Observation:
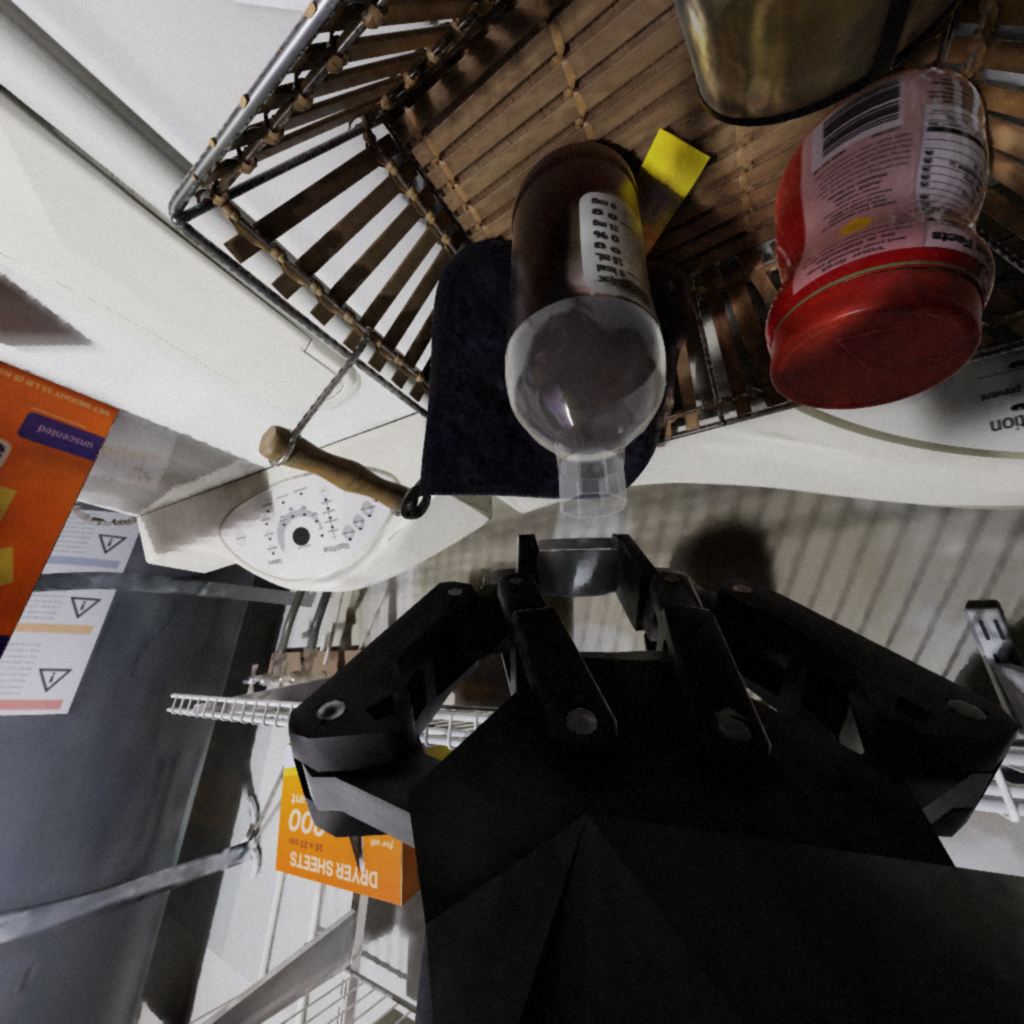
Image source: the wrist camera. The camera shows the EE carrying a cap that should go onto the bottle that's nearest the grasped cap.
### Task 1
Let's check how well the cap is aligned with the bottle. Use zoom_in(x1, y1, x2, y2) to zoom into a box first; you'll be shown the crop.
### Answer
zoom_in(460, 460, 640, 640)
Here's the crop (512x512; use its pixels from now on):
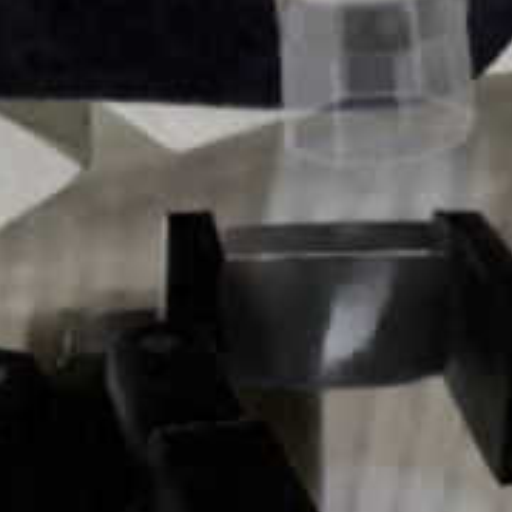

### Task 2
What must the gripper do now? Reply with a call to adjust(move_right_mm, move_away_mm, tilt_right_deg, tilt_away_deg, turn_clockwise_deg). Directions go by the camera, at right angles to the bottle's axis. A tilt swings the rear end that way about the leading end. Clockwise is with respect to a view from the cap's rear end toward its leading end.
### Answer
adjust(6.6, -6.2, 1, -18, 0)
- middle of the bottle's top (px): (377, 132)
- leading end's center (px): (333, 224)
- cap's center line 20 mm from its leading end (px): (338, 372)
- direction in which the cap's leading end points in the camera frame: [-0.02, -1.00, 0.09]
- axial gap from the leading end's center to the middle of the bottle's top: 10.7 mm
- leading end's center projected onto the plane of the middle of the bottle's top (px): (329, 152)
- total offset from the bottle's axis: 9.1 mm
